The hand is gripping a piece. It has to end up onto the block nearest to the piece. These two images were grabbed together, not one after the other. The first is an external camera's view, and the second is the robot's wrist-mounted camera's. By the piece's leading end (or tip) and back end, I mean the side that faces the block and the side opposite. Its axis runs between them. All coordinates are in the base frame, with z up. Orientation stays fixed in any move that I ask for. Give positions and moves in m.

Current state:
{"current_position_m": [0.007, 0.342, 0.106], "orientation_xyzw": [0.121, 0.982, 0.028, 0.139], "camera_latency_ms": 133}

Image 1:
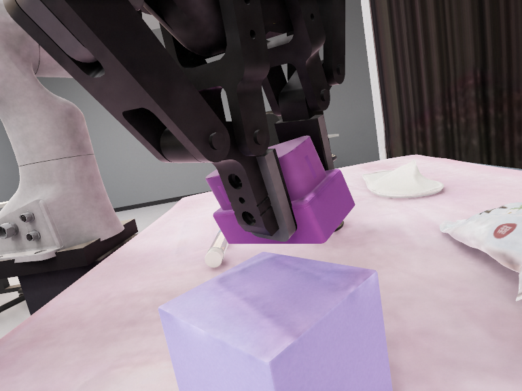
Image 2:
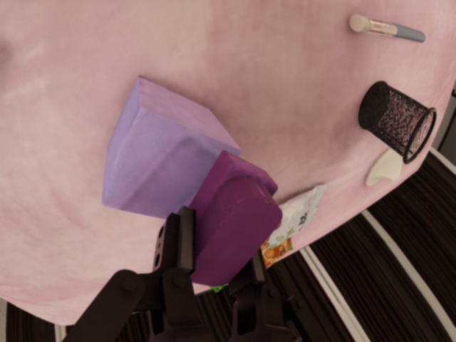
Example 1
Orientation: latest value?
[0.121, 0.982, 0.028, 0.139]
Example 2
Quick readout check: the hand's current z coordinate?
0.106
